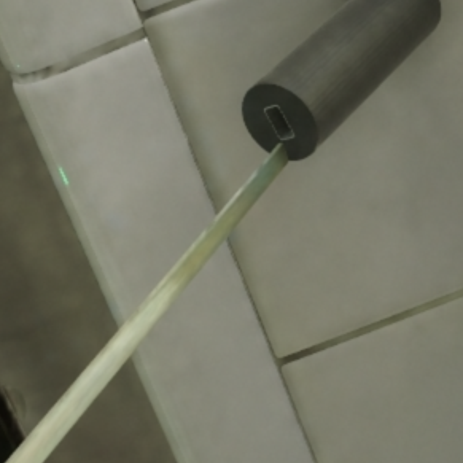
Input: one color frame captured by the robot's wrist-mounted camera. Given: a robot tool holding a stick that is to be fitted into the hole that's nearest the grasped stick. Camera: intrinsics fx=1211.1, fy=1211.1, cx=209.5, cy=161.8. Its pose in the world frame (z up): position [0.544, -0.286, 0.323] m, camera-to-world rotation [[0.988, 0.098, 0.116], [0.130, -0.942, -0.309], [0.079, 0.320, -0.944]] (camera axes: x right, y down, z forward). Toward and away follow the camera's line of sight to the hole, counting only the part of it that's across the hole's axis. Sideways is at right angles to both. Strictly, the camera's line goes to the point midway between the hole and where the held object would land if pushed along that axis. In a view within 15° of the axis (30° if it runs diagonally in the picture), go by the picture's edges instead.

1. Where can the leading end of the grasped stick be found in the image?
[283, 152]

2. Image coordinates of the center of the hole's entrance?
[279, 122]

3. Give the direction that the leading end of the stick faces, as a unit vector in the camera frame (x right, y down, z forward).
[0.41, -0.44, 0.80]

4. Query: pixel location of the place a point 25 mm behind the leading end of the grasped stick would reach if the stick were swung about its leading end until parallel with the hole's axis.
[221, 213]

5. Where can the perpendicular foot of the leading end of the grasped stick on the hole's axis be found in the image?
[275, 125]

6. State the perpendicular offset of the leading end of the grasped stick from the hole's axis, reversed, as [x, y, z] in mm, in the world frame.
[-2.8, 6.2, 0.8]

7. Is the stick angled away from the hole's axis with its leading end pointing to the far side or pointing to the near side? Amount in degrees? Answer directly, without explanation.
far side, 13°

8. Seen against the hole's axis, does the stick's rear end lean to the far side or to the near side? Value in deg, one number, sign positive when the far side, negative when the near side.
-13

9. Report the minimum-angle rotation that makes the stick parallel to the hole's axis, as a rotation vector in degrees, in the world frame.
[9, -9, 2]

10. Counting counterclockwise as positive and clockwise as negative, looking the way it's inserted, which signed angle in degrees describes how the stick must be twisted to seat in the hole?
14°

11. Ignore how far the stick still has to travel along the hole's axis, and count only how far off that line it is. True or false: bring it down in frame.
False

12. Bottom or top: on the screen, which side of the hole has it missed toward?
bottom

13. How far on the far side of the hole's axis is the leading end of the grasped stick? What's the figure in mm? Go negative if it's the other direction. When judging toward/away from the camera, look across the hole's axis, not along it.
+4.2

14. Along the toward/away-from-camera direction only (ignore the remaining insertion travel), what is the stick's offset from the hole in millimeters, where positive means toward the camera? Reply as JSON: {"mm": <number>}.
{"mm": -4.2}

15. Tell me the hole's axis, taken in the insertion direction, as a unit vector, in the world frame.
[0.58, 0.36, -0.73]

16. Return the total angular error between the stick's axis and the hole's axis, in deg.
13°
